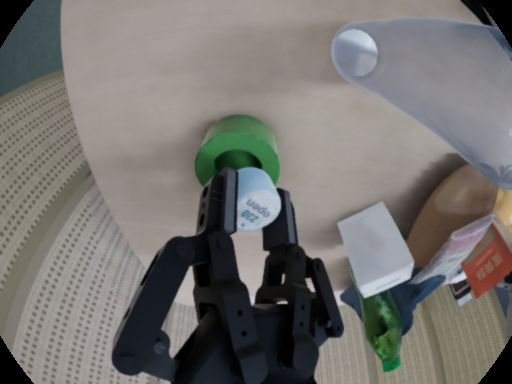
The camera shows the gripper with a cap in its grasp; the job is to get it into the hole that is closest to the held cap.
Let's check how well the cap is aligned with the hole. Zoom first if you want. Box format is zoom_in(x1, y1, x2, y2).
zoom_in(170, 110, 320, 260)
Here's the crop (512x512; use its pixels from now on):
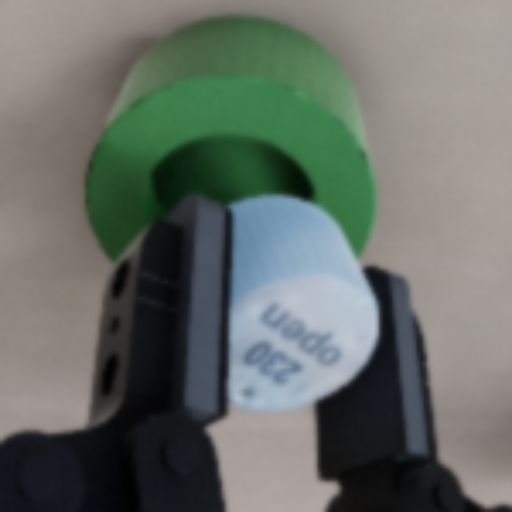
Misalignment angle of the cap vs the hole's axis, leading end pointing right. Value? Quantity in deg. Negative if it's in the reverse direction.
-15
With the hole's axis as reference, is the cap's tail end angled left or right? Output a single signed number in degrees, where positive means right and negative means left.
15
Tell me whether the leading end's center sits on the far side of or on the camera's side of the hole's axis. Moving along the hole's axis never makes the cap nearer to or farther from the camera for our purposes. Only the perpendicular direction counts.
camera's side
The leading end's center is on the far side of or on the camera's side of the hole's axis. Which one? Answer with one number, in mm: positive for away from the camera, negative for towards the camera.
-2.4
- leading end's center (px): [260, 269]
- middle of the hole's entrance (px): [229, 211]
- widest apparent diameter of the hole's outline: 176 px
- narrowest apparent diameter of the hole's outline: 144 px
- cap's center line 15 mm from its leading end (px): [280, 321]
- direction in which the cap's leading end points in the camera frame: [-0.27, -0.61, 0.74]
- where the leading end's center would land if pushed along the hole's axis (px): [263, 205]
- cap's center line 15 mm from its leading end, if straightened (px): [258, 324]
